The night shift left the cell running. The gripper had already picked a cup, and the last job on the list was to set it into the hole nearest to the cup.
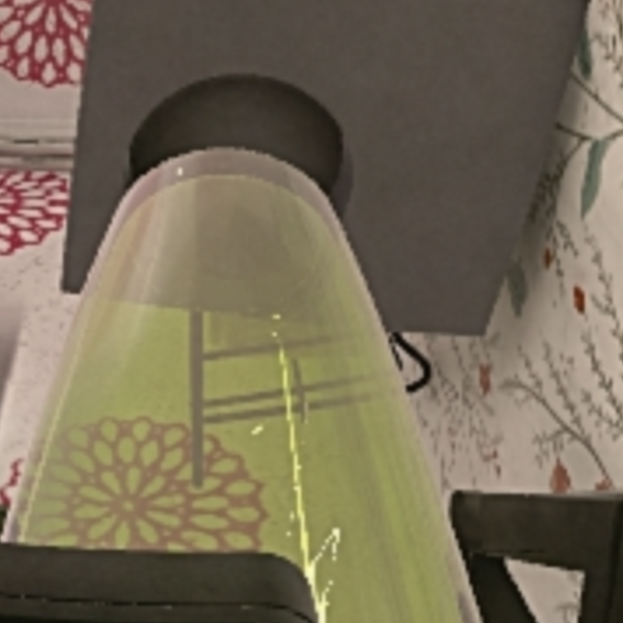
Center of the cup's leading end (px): (225, 241)
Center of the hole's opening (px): (239, 182)
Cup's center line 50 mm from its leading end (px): (227, 378)
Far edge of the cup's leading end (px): (232, 322)
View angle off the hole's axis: 26 degrees
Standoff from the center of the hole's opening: 34.5 mm
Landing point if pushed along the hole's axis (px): (221, 183)
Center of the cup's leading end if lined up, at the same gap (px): (244, 240)

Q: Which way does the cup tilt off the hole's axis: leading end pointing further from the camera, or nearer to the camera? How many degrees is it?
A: Nearer, 7 degrees

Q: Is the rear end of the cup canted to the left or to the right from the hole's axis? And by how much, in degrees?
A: Left, 2 degrees

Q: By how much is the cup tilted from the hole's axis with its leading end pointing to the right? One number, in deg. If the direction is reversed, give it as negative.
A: 2

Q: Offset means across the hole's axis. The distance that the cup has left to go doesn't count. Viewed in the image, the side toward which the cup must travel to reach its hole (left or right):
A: Right
